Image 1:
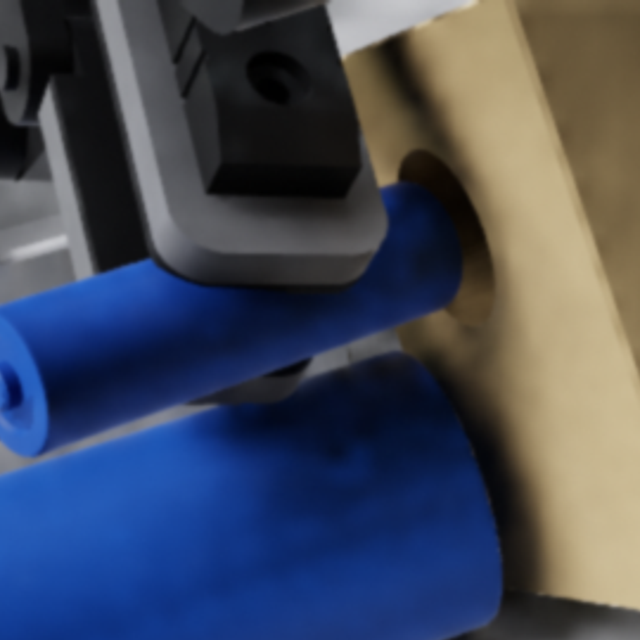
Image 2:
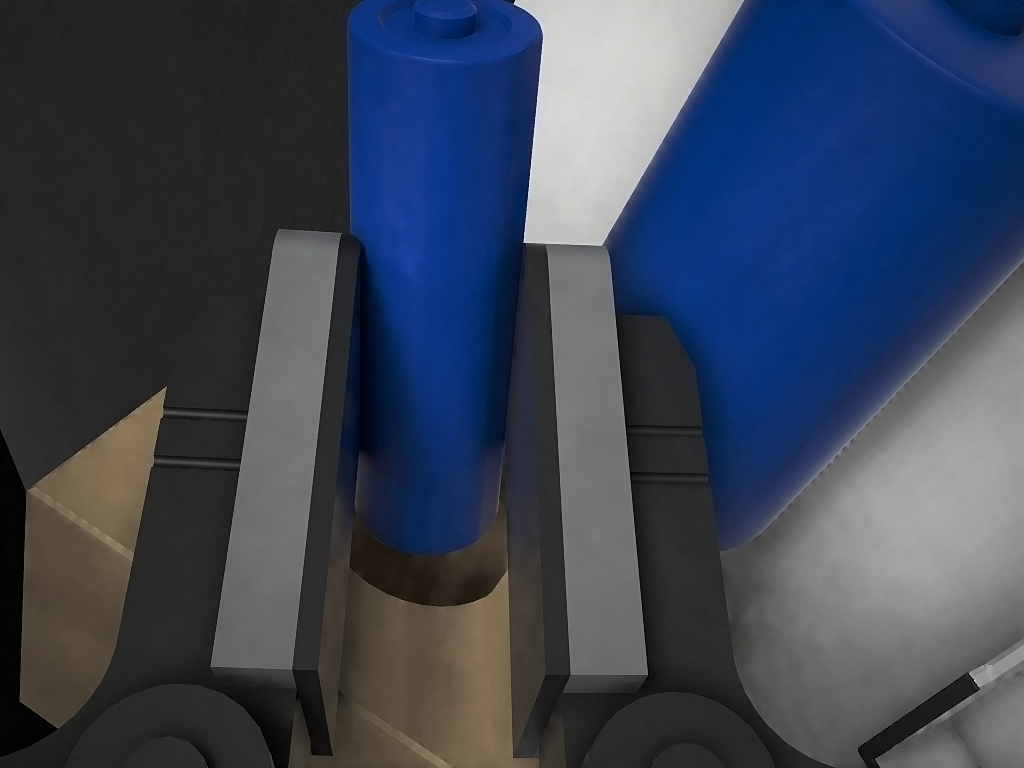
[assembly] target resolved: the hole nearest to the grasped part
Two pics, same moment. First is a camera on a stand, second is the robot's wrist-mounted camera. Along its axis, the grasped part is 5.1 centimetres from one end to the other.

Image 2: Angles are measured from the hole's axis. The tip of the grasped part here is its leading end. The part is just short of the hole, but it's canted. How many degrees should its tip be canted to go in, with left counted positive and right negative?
+13.7°
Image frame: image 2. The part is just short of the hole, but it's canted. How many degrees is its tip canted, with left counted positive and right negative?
-13.7°
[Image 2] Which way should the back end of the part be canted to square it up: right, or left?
It should be canted right.
